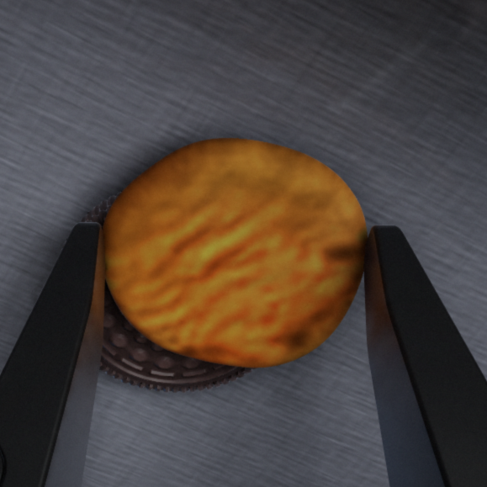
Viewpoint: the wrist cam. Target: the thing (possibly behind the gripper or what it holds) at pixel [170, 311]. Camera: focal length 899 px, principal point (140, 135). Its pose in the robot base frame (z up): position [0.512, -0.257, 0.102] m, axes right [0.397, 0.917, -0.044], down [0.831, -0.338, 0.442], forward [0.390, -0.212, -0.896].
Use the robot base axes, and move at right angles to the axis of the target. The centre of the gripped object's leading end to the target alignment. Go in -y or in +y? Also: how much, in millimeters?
-y, 15 mm

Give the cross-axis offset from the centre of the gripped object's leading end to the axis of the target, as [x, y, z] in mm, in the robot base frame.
[8.8, -15.3, 0.0]

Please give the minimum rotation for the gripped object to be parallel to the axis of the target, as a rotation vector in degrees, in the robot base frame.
[-1, 1, 0]

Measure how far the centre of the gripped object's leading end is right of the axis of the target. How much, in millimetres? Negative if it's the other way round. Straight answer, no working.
11

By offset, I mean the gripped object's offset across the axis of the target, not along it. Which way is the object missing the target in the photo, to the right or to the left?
It's missing it to the right.

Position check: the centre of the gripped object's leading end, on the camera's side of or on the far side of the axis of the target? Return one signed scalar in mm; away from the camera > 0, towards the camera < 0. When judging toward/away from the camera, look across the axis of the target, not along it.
-14

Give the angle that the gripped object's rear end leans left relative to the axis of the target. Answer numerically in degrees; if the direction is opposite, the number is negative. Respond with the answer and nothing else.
1

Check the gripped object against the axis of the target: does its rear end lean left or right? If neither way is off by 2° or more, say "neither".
neither

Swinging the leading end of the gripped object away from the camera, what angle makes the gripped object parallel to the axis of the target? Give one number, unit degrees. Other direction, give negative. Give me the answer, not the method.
0

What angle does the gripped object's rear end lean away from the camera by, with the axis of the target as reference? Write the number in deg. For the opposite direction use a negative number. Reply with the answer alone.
0
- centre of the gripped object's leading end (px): (233, 249)
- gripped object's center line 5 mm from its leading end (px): (234, 265)
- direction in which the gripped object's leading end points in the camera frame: [0.06, -0.44, 0.90]

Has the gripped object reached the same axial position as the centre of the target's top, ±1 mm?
yes
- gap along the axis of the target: 1 mm
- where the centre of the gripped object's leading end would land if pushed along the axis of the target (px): (233, 245)
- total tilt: 1°
